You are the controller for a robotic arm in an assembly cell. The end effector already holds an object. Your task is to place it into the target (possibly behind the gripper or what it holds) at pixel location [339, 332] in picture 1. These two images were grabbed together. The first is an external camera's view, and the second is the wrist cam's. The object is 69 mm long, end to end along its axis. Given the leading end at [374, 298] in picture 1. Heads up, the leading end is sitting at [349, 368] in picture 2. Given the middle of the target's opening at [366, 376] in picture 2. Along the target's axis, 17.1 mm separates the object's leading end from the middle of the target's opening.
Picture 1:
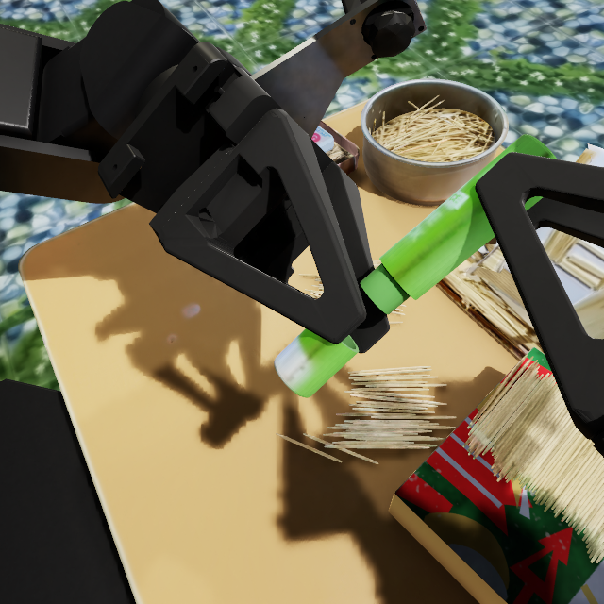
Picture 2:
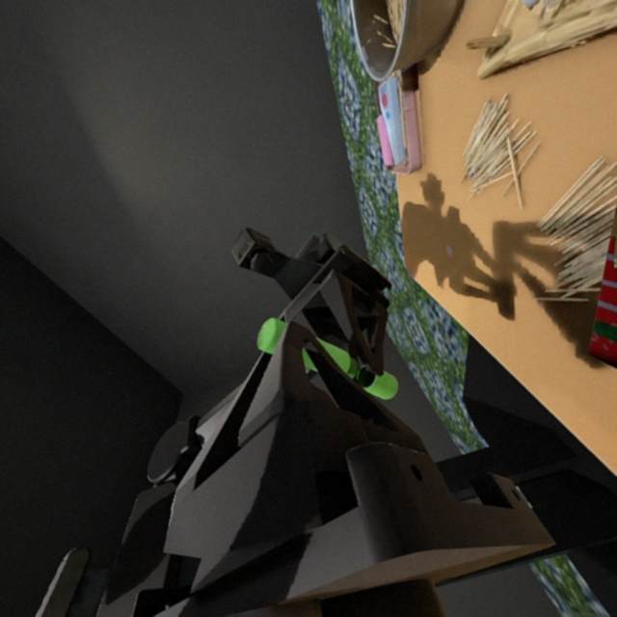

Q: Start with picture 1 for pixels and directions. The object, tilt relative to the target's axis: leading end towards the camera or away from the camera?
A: Away
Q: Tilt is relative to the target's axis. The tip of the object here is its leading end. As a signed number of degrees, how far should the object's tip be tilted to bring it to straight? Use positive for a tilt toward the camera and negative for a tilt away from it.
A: +2°
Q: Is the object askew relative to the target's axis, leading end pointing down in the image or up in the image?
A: Up
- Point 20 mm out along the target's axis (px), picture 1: [380, 292]
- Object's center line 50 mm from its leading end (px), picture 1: [494, 197]
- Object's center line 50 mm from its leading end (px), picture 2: [292, 344]
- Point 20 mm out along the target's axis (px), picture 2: [347, 367]
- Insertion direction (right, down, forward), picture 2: [0.77, 0.45, 0.46]
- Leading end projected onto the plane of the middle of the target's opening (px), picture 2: [366, 377]
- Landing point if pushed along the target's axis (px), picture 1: [339, 332]
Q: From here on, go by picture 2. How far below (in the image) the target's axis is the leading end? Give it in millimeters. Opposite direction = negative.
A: 0.4
